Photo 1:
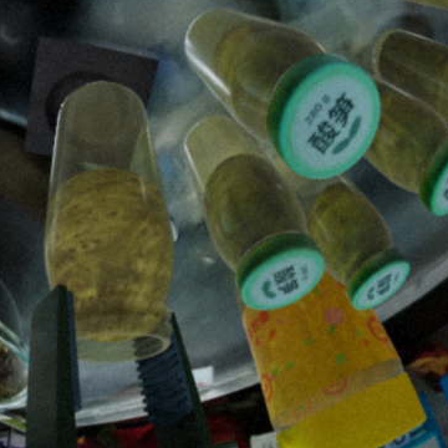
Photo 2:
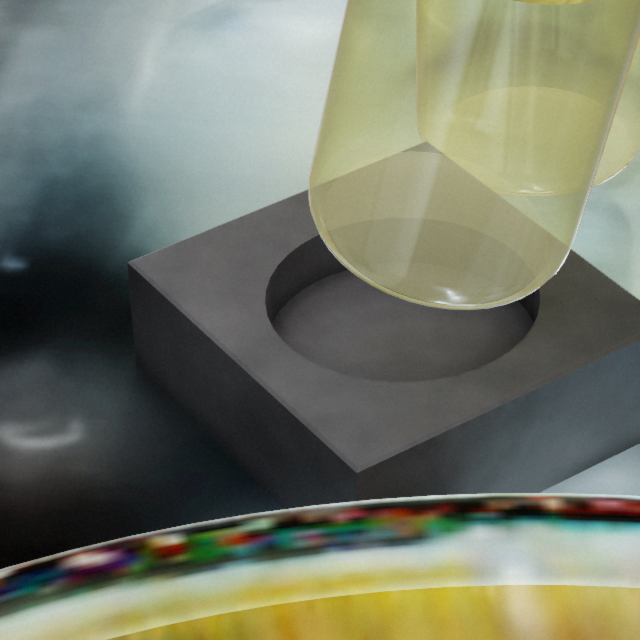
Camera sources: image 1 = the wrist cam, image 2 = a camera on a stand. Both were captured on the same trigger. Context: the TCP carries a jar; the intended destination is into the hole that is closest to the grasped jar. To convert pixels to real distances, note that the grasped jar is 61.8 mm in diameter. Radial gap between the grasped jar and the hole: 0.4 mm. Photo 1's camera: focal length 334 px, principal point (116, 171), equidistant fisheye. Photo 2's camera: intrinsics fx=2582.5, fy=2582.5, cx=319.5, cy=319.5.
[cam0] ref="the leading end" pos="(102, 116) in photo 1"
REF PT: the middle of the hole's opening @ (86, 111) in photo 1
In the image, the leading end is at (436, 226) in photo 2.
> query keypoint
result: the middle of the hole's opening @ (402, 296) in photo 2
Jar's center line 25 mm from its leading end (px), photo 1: (103, 137)
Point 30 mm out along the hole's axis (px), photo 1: (83, 126)
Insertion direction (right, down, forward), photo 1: [-0.01, -0.51, 0.86]
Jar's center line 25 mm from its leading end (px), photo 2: (458, 143)
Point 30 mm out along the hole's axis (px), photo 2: (401, 187)
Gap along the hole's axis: 12.6 mm
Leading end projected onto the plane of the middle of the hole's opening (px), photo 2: (436, 271)
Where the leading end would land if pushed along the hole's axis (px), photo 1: (103, 110)
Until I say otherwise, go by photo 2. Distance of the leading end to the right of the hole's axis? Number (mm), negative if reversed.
7.8
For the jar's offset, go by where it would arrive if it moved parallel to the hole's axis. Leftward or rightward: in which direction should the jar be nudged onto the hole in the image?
Leftward
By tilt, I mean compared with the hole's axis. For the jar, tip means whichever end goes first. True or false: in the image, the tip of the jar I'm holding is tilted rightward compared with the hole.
False
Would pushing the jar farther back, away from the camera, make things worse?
Yes
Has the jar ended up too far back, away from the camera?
Yes
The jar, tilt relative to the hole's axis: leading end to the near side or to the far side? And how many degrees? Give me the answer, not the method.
Far side, 6°
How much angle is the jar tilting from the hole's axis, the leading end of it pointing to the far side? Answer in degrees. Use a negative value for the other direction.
6
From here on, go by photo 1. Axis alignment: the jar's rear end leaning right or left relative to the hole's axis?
Right
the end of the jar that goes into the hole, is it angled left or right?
left
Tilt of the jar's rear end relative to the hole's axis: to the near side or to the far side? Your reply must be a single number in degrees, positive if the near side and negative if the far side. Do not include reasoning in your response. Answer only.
-12
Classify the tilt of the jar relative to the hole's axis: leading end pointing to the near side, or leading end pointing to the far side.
Near side
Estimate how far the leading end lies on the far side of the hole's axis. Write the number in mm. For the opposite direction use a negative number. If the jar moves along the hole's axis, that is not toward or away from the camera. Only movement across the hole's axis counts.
-2.5
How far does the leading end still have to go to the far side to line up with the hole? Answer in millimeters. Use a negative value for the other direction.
2.5
